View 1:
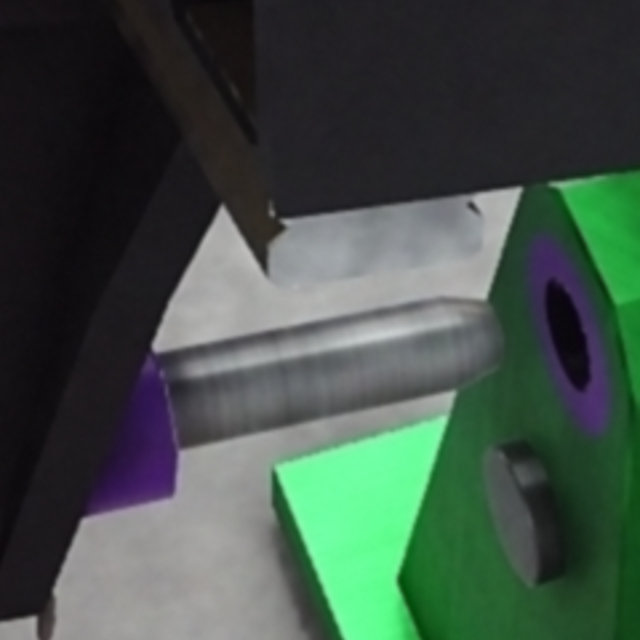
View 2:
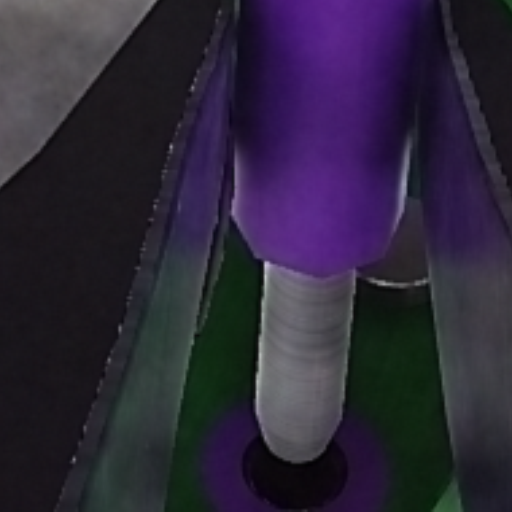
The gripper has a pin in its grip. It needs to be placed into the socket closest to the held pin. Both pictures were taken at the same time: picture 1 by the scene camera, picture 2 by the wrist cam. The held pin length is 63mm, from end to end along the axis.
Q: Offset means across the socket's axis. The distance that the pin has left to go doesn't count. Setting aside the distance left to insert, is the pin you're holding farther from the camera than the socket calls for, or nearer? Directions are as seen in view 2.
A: Nearer
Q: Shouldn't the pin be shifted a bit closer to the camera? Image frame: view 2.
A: No
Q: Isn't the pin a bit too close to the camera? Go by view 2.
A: Yes
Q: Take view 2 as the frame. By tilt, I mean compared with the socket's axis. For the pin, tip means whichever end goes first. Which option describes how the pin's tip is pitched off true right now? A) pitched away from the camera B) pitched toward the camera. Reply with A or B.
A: A
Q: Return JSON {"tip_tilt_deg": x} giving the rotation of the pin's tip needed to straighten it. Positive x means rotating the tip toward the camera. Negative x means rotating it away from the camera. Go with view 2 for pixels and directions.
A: {"tip_tilt_deg": 6}
